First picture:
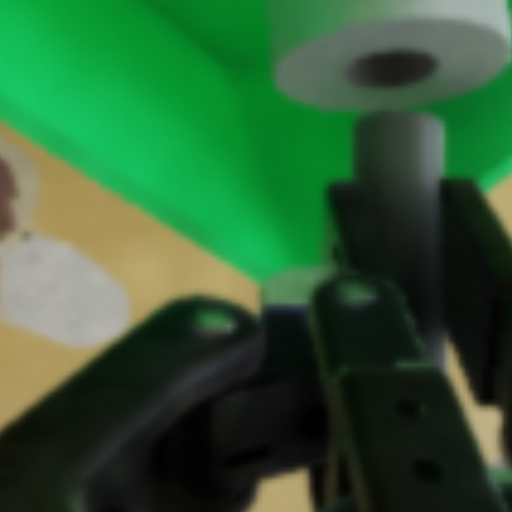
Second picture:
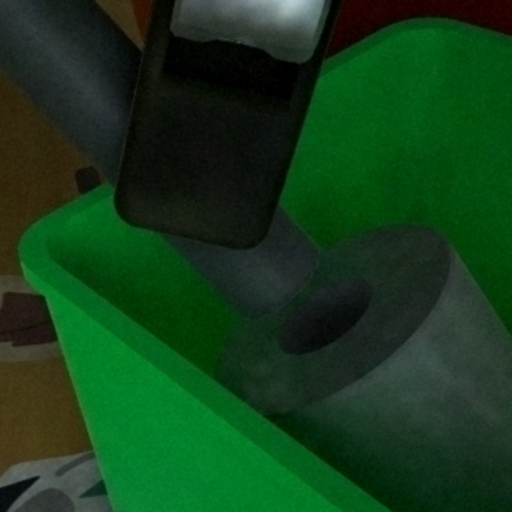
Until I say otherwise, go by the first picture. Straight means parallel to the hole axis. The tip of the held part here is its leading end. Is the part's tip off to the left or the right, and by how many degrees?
The right, 5°
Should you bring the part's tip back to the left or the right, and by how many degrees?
The left, 5°
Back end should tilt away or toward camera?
toward
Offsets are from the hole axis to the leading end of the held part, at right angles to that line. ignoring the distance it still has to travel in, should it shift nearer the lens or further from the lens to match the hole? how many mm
nearer the lens, 2.2 mm
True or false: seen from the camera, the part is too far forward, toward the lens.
False
